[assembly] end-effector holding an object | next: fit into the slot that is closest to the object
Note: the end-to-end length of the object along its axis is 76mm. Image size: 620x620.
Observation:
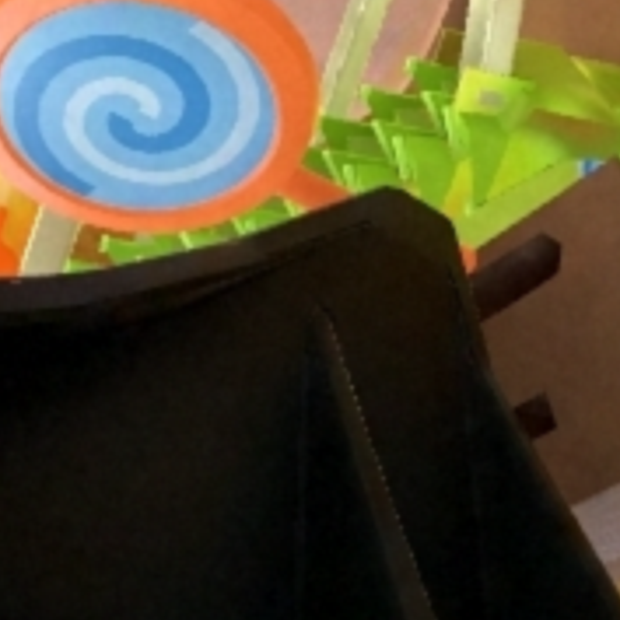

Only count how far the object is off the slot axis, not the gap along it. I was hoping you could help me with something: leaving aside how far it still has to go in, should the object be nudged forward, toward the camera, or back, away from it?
forward

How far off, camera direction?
3.7 mm too far from the camera.

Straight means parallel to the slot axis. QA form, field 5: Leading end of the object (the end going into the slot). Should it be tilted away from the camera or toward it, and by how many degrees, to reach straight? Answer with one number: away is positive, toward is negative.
10.2°

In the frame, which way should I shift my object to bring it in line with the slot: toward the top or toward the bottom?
bottom
